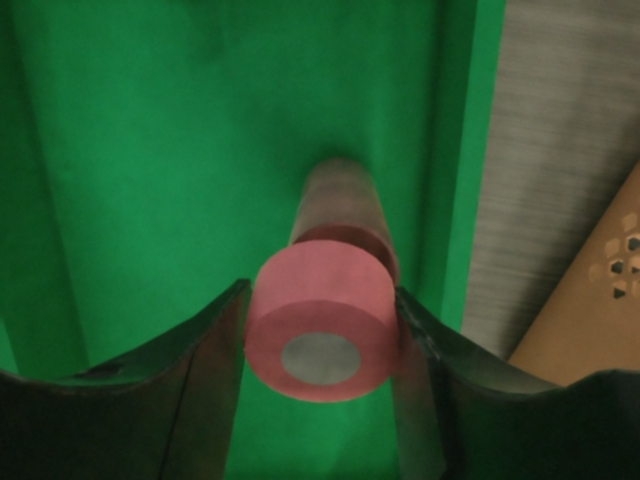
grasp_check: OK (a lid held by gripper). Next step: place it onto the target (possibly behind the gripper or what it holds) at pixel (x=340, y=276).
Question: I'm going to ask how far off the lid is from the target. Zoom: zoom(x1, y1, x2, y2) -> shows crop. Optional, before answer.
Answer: zoom(230, 180, 490, 440)
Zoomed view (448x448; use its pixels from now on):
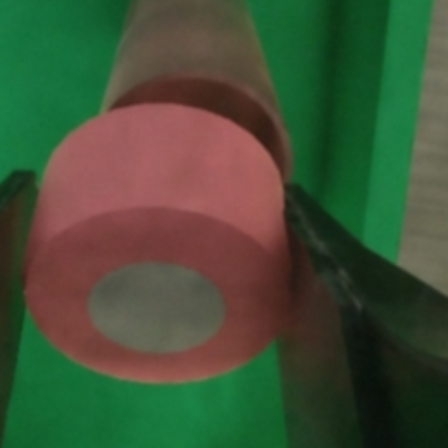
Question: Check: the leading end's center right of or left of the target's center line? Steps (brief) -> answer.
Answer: Leading end at [161, 201], target at [190, 166]
Gap along the axis ≈ 16.0 mm
Pushed straight on, it lands at [163, 163]
Its miss has a component of 26.8 px left
Scale that way ≈ 4.91 px/mm
Offset = 26.8 / 4.91 = 5.5 mm
Answer: left
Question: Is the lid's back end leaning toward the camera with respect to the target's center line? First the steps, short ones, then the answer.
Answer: Leading end at [161, 201]
20 mm back along its center line: [157, 285]
If it were straight, that would be at [158, 261]
The difference has a component of 25.7 px away from the camera
At about 5.26 px/mm, that's 25.7 / 5.26 = 4.9 mm
Its back end leans asin(4.9 / 20) = 14° that way, so its leading end points toward the camera
Answer: no
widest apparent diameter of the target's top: 204 px
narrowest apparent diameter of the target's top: 183 px
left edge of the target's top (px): [88, 164]
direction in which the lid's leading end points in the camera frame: [0.04, -0.58, 0.81]
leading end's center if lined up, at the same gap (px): [191, 205]
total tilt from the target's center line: 14°
